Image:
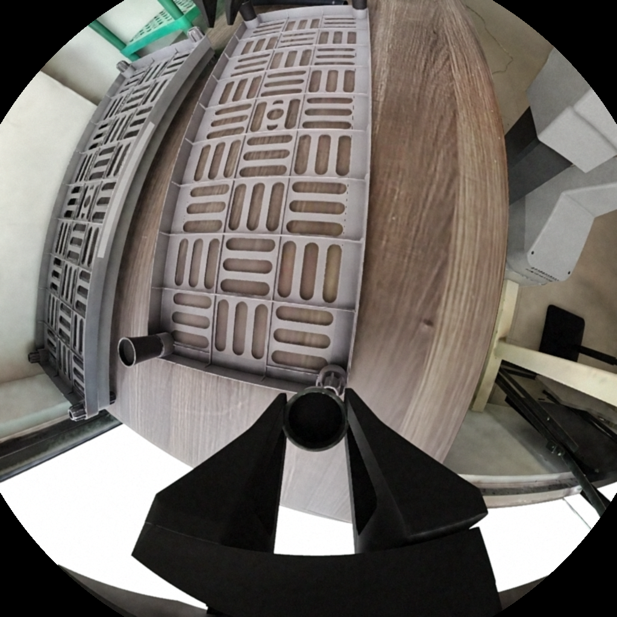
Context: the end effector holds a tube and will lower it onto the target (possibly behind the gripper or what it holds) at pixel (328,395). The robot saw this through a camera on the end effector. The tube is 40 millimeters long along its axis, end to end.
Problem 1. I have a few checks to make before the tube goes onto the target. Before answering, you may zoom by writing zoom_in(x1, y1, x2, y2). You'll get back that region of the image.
zoom_in(250, 340, 380, 470)
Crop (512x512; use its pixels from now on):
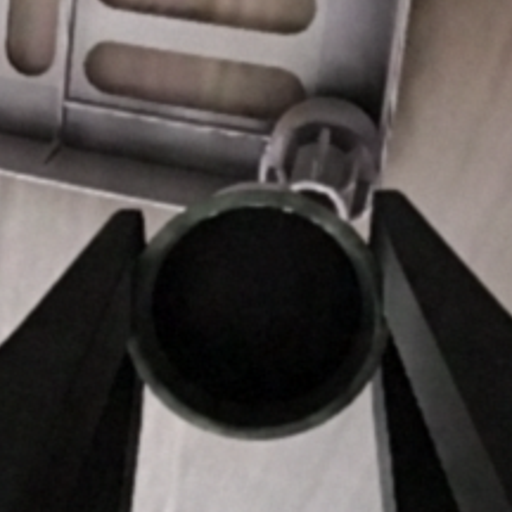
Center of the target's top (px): (307, 217)
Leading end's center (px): (258, 257)
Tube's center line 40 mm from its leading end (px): (256, 320)
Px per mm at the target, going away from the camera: 5.1
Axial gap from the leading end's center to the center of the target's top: 34.5 mm
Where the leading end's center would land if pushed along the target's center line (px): (285, 180)
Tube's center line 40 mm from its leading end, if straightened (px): (203, 401)
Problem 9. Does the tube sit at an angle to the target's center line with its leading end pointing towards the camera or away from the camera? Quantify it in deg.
Away, 16 degrees
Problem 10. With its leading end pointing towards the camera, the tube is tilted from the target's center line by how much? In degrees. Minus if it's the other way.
-16
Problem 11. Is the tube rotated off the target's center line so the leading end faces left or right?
Left
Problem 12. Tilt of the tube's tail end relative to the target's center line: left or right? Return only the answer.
Right
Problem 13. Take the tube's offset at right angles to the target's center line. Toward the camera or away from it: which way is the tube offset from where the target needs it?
Toward
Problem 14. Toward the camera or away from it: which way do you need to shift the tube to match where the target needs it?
Away
